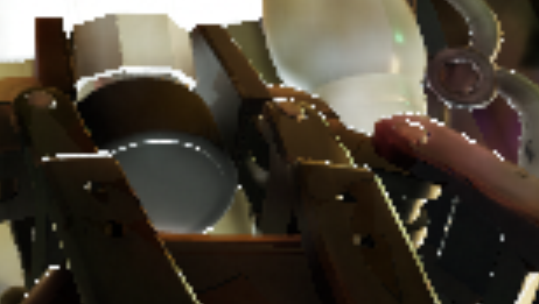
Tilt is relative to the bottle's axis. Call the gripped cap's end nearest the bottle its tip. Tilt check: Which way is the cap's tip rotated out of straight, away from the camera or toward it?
The tip is rotated 27° away from the camera.
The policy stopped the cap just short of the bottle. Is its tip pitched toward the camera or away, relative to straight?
Its tip is pitched away from the camera.
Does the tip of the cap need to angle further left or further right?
Further right
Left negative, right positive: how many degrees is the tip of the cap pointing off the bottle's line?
-5°
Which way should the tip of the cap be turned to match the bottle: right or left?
Right
